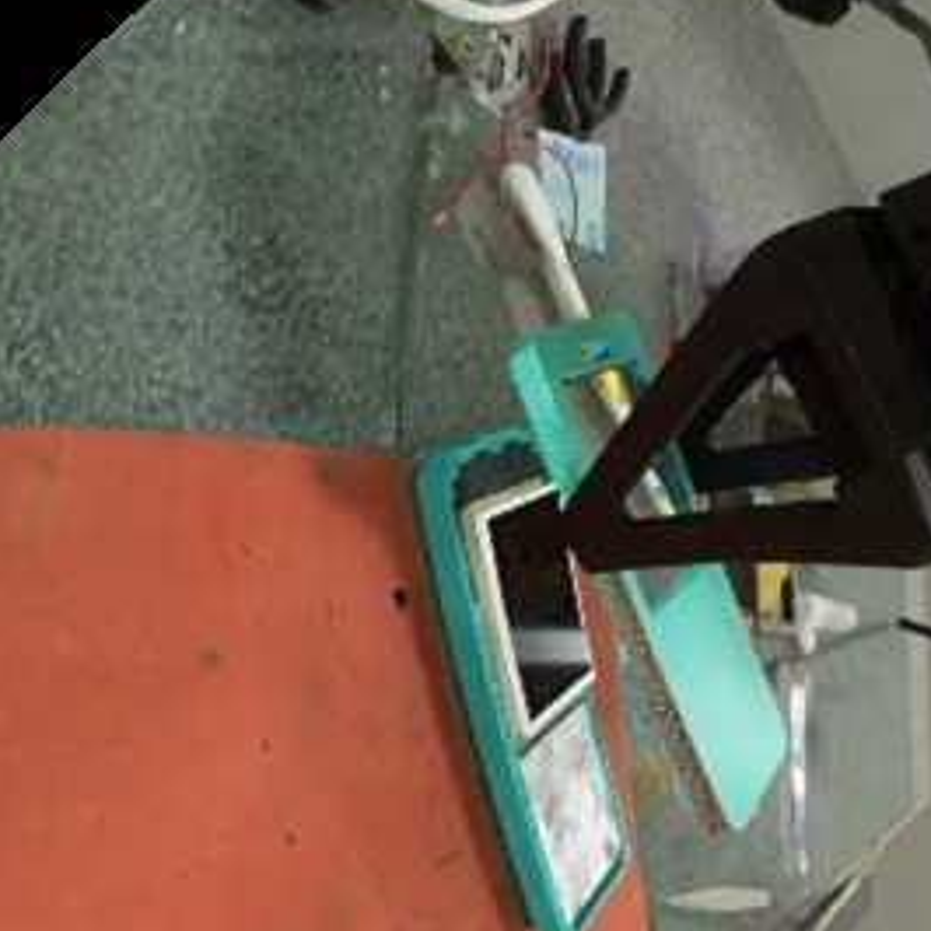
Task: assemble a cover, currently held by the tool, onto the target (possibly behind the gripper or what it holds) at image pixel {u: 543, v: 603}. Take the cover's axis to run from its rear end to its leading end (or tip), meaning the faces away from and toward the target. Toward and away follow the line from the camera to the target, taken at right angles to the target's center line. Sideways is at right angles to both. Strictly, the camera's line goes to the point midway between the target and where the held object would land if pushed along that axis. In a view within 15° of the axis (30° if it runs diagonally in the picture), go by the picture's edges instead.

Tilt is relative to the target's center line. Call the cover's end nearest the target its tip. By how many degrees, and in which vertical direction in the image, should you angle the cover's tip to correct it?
10° up

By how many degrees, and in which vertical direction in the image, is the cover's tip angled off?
10° down

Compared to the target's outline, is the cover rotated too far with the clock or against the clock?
against

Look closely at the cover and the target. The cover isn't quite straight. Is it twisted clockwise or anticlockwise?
anticlockwise

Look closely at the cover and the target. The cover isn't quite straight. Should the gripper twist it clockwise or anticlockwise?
clockwise

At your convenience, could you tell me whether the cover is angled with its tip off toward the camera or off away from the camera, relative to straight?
Away

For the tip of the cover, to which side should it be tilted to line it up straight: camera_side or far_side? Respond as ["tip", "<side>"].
["tip", "camera_side"]

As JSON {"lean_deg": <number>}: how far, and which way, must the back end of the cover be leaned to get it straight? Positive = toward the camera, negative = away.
{"lean_deg": -4}
